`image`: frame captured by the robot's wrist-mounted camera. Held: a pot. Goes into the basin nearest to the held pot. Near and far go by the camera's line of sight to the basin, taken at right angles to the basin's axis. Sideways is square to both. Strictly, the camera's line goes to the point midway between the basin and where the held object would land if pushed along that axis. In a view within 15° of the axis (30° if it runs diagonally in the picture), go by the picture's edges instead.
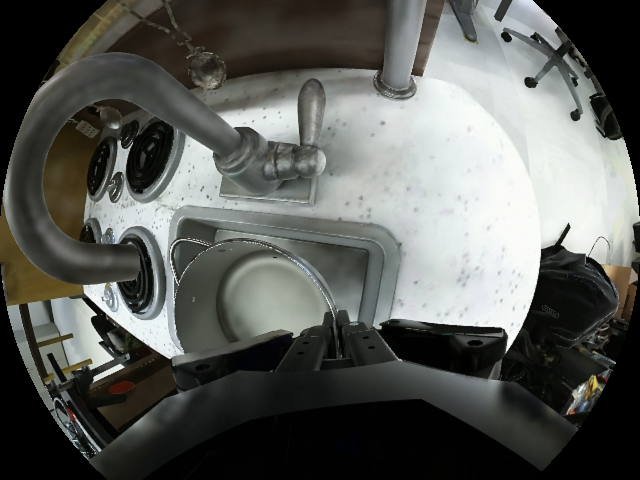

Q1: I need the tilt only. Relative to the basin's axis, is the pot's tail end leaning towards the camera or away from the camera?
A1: towards
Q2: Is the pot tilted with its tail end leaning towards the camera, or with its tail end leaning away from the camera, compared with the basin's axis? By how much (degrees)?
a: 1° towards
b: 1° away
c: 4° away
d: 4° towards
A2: d
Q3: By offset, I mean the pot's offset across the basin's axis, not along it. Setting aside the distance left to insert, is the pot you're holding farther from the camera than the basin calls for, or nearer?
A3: Nearer
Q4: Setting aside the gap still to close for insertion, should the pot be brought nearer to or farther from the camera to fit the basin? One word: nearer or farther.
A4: farther
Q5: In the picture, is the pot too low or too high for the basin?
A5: It's too low in the picture.
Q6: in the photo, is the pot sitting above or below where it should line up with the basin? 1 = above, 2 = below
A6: 2
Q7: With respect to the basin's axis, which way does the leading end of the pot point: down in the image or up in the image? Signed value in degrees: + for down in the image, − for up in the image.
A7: 0
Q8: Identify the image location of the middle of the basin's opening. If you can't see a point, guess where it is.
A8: (253,307)
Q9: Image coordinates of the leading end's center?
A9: (272,312)
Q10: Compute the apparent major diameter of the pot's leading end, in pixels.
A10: 110 px
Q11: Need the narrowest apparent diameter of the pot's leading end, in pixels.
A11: 99 px
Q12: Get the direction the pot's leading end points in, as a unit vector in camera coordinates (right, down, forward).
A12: [0.13, 0.04, 0.99]
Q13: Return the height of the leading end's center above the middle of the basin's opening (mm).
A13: 4.9 mm
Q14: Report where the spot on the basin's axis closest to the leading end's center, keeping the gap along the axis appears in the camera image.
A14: (251,309)
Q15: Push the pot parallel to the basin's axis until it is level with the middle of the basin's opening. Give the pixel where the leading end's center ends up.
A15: (274,310)
